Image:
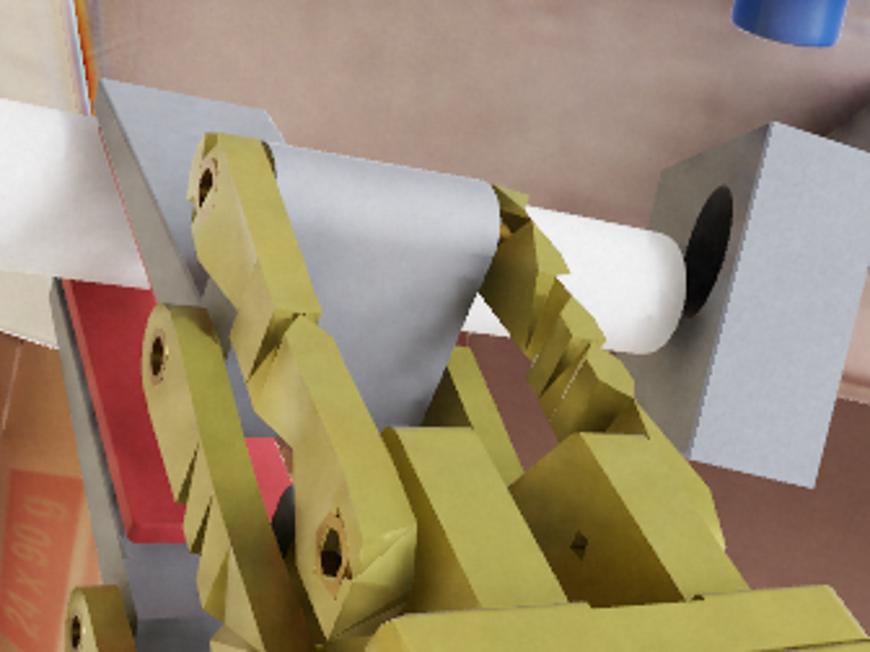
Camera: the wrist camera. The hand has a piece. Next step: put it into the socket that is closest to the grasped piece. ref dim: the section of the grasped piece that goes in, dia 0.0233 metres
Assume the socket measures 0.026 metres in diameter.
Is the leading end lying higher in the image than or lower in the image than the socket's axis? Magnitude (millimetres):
Lower, 11 mm
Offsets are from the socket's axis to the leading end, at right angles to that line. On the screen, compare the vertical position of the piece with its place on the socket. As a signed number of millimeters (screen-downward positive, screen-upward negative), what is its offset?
+11 mm
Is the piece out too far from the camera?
Yes
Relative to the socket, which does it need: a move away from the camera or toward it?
toward
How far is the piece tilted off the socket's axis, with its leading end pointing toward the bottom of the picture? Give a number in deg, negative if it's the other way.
-4
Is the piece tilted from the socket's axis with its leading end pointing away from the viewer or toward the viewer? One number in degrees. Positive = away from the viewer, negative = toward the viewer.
20
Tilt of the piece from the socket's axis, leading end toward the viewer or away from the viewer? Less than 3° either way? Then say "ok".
Away
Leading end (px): (653, 294)
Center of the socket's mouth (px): (704, 251)
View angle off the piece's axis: 56°
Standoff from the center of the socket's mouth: 7 mm
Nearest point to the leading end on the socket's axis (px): (672, 242)
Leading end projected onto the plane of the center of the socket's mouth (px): (684, 303)
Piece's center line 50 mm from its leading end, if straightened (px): (393, 221)
